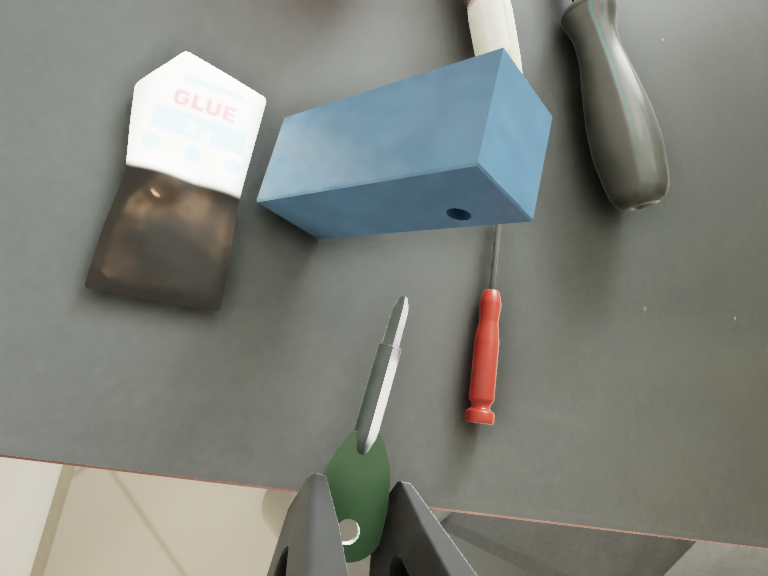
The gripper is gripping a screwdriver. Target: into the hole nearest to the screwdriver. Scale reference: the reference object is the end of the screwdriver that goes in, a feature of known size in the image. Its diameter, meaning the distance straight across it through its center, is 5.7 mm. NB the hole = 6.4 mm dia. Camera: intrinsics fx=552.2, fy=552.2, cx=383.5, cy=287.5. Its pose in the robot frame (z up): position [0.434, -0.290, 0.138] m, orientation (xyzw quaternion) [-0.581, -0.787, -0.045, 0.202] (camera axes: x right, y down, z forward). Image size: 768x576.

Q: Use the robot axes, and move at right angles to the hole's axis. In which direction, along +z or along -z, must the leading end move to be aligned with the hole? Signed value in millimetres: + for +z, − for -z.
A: 4.7
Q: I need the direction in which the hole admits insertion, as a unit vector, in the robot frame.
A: [-1.00, 0.00, 0.00]
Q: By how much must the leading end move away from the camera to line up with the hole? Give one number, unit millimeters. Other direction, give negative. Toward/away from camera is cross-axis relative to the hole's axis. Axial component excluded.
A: -1.6
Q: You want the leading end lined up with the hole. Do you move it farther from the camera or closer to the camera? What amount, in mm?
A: 1.6 mm closer
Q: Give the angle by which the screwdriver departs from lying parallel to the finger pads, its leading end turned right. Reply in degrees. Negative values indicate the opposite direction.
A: 1
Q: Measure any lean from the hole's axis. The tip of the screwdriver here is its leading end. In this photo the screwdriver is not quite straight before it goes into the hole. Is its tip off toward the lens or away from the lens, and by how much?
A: Toward the lens, 4°
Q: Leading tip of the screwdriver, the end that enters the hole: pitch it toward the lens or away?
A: Away
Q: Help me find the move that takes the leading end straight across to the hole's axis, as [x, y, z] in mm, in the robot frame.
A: [0.0, 7.1, 4.7]
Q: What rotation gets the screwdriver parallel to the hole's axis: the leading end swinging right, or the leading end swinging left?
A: left
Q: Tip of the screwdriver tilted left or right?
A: Right
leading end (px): (404, 296)
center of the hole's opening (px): (458, 214)
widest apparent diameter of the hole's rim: 26 px
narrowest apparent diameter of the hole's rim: 11 px
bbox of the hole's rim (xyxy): [446, 208, 471, 220]
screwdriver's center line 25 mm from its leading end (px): (375, 397)
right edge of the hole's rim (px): (471, 217)
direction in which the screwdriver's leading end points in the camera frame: [0.28, -0.94, 0.20]
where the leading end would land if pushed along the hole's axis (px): (425, 209)
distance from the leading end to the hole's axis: 8.5 mm
